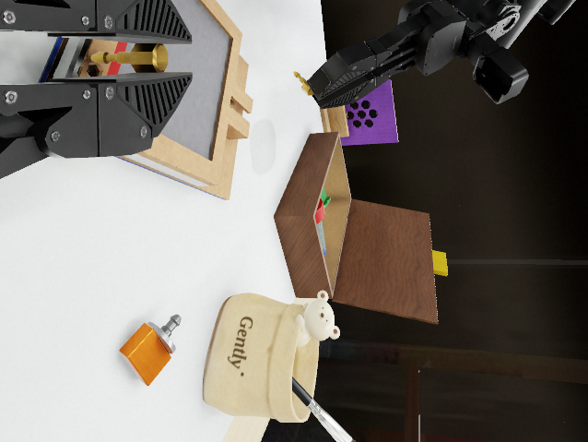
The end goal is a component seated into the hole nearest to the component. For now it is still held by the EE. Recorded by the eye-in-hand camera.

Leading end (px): (91, 57)
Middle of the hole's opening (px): (95, 71)
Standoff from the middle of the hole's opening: 1.1 mm
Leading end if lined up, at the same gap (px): (96, 71)
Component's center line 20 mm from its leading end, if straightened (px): (125, 53)
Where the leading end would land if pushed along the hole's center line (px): (90, 58)
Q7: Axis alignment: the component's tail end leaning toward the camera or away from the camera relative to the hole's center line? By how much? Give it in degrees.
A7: 10.1° away
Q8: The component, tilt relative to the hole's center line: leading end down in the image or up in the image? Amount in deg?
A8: 6.9° up
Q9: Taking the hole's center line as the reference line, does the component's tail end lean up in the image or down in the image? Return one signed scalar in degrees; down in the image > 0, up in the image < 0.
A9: 6.9
